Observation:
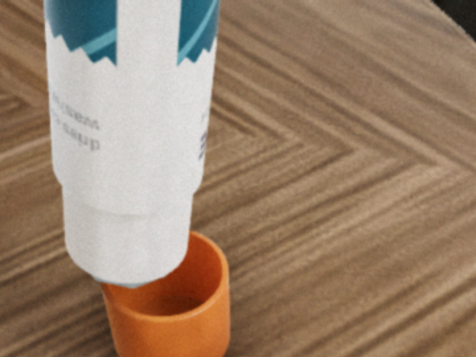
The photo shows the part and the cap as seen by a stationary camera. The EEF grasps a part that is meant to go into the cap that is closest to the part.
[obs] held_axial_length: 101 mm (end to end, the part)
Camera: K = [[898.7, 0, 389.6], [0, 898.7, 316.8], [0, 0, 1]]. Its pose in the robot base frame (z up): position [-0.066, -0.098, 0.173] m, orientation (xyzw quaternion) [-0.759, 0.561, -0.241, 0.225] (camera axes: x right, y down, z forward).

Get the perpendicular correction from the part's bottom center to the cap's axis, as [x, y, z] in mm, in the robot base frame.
[4.0, -5.6, 0.0]
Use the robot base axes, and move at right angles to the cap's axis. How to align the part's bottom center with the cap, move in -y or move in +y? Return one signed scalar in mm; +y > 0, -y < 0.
-5.6
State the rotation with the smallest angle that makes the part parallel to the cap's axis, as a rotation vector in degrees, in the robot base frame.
[-6, -5, 0]
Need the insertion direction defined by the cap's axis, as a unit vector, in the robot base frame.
[0.00, 0.00, -1.00]
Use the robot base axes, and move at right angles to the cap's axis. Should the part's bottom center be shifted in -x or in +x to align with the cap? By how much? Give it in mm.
+x, 4.0 mm
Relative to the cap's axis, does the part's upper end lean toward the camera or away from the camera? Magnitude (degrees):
away, 1.3°
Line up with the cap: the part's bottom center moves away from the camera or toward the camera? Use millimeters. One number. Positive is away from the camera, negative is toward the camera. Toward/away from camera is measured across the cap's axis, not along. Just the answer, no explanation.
0.6
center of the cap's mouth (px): (164, 271)
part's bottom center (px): (127, 253)
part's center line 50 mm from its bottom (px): (132, 36)
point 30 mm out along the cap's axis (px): (151, 165)
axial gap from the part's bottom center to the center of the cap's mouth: 7.7 mm
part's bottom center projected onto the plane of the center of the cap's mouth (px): (131, 278)
